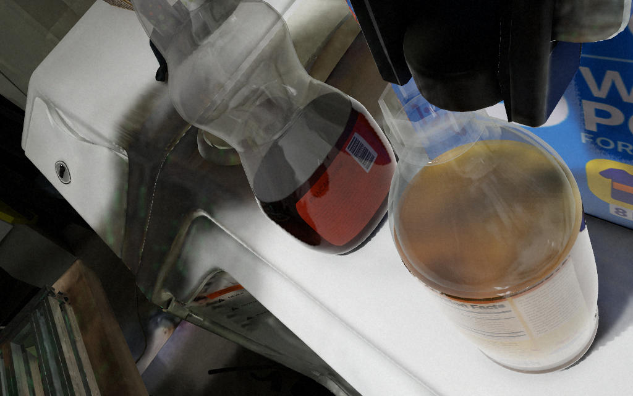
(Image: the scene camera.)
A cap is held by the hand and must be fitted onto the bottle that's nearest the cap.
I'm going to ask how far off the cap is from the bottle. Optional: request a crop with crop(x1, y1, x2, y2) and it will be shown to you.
crop(273, 0, 633, 360)
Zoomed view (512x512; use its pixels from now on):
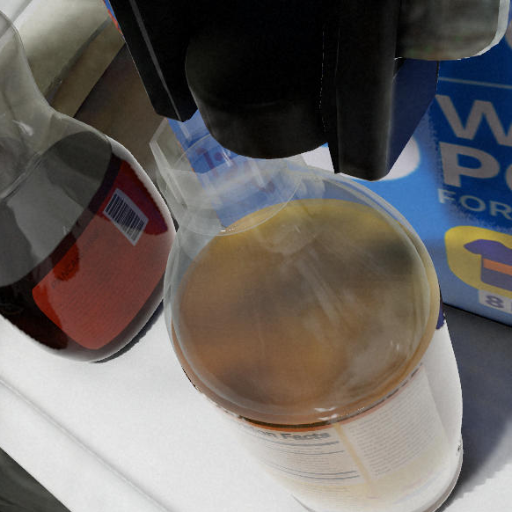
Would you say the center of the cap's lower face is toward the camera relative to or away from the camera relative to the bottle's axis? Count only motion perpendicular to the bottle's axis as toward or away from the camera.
Toward
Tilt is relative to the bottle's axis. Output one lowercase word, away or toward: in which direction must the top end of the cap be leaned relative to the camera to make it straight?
away
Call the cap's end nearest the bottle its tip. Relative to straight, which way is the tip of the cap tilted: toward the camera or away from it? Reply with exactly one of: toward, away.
away
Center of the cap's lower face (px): (285,88)
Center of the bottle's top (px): (207,128)
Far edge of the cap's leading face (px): (259,32)
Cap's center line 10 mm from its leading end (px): (273,49)
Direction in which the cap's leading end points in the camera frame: [0.46, 0.40, 0.79]
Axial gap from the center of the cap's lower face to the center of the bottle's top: 3.9 mm
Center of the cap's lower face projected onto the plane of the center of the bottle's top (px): (290,103)
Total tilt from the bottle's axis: 7°
